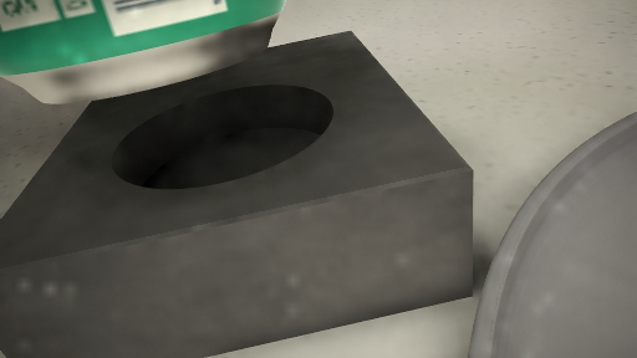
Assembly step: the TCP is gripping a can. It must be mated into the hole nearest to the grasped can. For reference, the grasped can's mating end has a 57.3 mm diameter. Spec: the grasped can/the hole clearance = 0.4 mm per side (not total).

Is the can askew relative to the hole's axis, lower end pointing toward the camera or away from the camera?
toward
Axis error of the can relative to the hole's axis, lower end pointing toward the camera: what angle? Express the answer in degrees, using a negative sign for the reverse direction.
7
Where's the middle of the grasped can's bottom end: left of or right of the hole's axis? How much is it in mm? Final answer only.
9.7 mm left
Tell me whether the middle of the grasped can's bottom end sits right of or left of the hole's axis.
left
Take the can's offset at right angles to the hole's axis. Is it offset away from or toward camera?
Toward
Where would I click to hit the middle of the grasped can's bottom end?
x=160, y=69
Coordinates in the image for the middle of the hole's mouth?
x=224, y=127
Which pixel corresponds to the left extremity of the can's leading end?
x=40, y=98
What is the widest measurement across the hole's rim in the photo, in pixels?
228
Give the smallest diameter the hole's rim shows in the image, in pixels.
89
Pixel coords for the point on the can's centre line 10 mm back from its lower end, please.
x=144, y=19
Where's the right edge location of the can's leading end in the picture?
x=269, y=43
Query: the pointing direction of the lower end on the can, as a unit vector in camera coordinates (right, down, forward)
[0.19, 0.89, 0.41]
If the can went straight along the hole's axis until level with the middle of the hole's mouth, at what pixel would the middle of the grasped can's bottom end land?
x=193, y=162
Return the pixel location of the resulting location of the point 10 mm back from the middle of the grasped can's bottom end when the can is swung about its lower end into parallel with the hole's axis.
x=143, y=20
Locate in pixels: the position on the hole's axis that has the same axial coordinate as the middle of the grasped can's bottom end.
x=198, y=42
